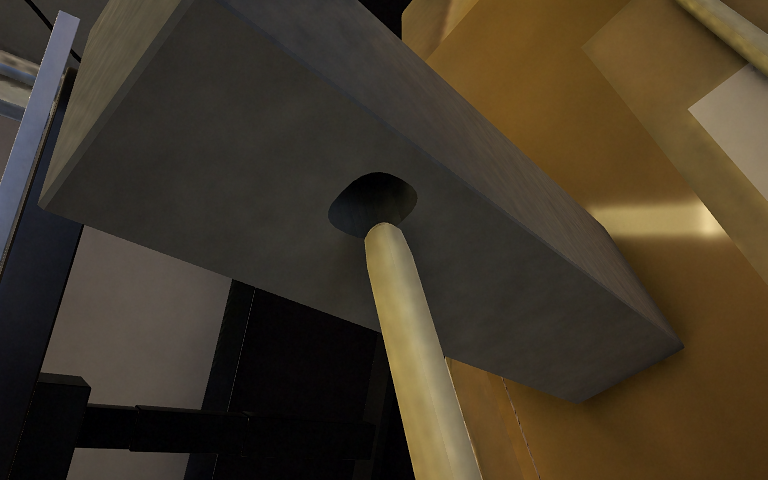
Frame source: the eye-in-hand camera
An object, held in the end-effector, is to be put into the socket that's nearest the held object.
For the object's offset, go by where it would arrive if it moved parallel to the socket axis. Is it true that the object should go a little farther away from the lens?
Yes

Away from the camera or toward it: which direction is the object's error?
Toward the camera.

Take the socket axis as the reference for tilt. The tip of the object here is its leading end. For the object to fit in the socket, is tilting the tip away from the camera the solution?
Yes

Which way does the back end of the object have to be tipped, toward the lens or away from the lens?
Toward the lens
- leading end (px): (381, 230)
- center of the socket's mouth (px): (373, 207)
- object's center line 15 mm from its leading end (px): (427, 400)
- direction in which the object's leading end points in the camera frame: [-0.22, -0.81, 0.54]
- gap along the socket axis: 4.6 mm
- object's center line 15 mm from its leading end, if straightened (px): (428, 390)
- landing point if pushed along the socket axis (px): (371, 194)
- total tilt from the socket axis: 7°
